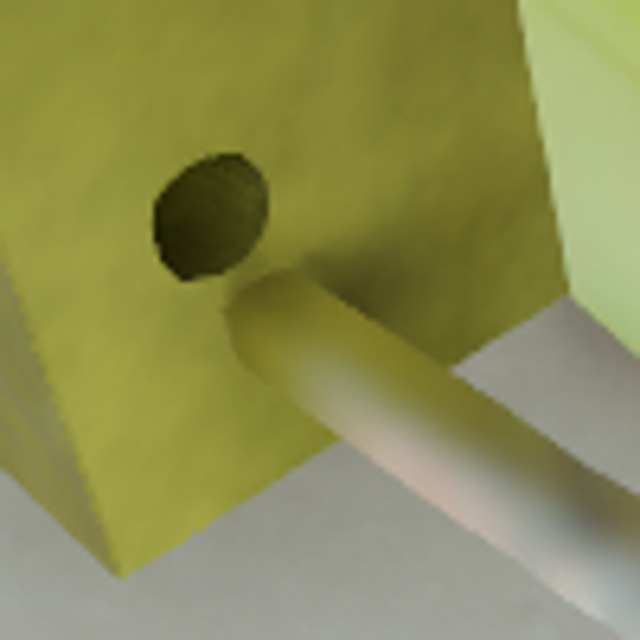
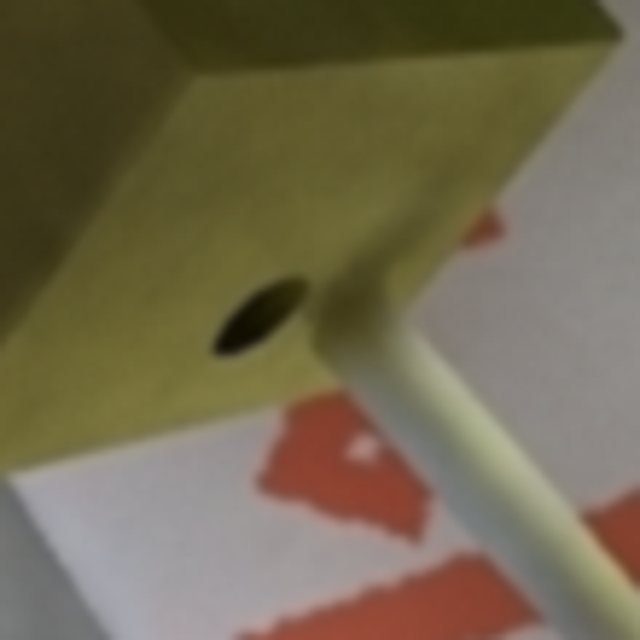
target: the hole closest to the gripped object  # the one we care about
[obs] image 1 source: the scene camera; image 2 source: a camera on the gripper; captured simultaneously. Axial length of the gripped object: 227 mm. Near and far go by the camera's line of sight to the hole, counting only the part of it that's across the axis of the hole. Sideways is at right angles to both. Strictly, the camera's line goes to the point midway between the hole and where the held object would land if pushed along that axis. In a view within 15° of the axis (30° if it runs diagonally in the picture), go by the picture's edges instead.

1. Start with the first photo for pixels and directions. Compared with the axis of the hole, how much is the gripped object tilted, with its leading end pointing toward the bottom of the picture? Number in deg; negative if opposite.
0

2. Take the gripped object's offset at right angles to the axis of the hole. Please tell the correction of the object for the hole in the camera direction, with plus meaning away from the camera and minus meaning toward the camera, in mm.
-6 mm

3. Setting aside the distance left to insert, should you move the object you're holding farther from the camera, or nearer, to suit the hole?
Nearer

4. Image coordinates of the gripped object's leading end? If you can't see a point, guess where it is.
(261, 312)

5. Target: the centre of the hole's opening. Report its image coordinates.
(210, 217)

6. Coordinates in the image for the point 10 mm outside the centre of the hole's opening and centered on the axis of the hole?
(310, 281)

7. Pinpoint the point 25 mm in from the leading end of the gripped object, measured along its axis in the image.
(543, 507)

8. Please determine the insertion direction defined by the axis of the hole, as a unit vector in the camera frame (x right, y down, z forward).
[-0.67, -0.28, 0.69]

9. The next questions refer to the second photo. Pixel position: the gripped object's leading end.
(340, 312)

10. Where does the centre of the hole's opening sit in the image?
(260, 317)

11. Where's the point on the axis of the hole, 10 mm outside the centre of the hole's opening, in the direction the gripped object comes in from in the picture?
(357, 433)

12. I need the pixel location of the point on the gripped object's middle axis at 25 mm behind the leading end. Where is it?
(585, 599)

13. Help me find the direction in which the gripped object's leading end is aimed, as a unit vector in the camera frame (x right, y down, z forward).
[-0.64, -0.72, 0.25]

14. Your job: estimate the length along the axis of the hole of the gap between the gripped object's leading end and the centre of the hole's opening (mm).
1 mm

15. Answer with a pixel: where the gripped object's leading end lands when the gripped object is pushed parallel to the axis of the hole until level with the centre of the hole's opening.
(327, 297)

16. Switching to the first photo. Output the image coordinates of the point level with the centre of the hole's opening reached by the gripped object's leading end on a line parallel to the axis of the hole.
(248, 304)
